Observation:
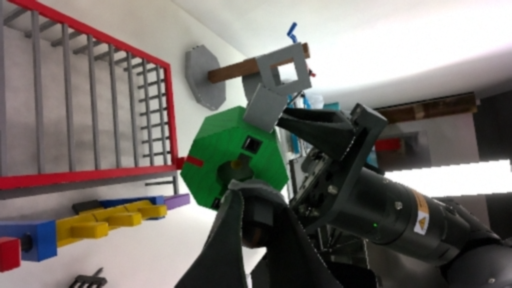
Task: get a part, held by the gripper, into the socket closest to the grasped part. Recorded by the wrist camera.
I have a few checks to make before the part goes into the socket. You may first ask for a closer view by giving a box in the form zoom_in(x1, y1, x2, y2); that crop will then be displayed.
zoom_in(180, 120, 340, 280)
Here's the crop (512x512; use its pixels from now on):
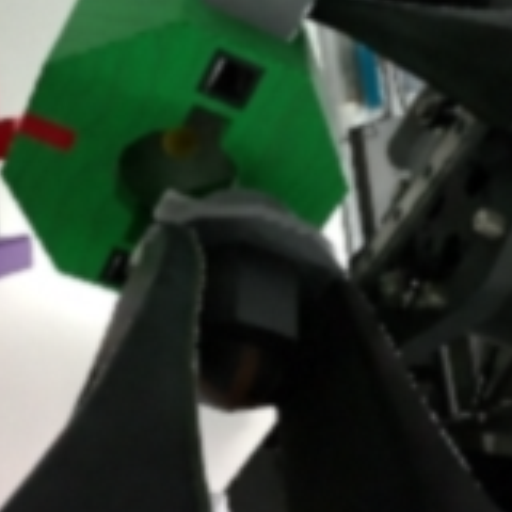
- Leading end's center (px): (242, 224)
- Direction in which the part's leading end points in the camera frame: [0.05, -0.61, 0.79]
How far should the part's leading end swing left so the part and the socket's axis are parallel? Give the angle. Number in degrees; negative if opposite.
+3
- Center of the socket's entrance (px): (176, 181)
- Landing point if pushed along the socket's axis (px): (242, 207)
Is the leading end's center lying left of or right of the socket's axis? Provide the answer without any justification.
Right
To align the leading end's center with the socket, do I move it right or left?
Left
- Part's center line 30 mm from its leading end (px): (232, 359)
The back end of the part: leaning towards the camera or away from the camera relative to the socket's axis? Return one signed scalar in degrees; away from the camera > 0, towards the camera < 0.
+10
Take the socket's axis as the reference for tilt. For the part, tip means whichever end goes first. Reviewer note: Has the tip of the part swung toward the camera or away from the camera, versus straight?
The tip has swung 10° toward the camera.
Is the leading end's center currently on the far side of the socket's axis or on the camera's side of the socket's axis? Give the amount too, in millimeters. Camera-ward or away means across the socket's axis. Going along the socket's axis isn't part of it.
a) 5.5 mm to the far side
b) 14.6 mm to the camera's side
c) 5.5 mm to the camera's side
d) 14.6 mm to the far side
a
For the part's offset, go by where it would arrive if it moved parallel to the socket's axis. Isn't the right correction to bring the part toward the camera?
Yes
